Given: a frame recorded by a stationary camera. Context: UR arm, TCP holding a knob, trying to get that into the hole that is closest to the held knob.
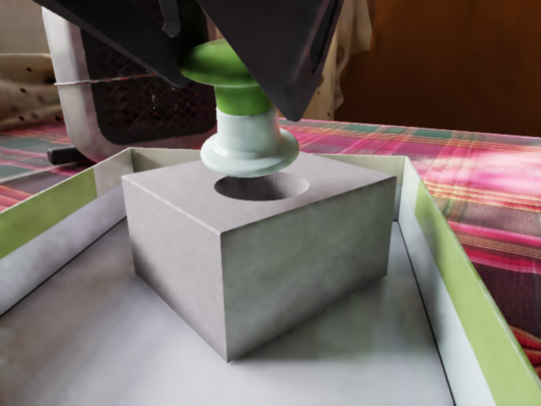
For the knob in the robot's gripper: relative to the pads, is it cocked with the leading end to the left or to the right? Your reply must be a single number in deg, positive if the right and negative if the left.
8

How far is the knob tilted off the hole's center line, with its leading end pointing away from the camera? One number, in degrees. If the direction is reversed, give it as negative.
15

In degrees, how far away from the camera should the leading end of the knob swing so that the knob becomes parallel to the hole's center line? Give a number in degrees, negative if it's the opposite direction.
-15

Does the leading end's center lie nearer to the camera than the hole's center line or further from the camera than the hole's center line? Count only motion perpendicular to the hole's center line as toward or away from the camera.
nearer

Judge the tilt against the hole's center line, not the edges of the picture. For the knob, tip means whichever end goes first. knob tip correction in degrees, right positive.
-3

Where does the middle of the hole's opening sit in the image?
x=261, y=184

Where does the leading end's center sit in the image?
x=250, y=152

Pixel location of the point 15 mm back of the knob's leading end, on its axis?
x=246, y=107

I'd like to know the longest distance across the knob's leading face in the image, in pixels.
99

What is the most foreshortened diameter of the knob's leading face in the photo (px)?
48

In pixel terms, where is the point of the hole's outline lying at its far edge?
x=260, y=170

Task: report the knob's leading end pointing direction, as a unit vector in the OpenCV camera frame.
[0.05, 0.81, 0.58]

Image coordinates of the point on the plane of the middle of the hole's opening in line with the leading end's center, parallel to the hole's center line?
x=251, y=194

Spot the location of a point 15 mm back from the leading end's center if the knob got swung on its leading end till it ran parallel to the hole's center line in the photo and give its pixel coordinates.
x=249, y=103

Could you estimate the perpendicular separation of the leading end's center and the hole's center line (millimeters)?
10.6
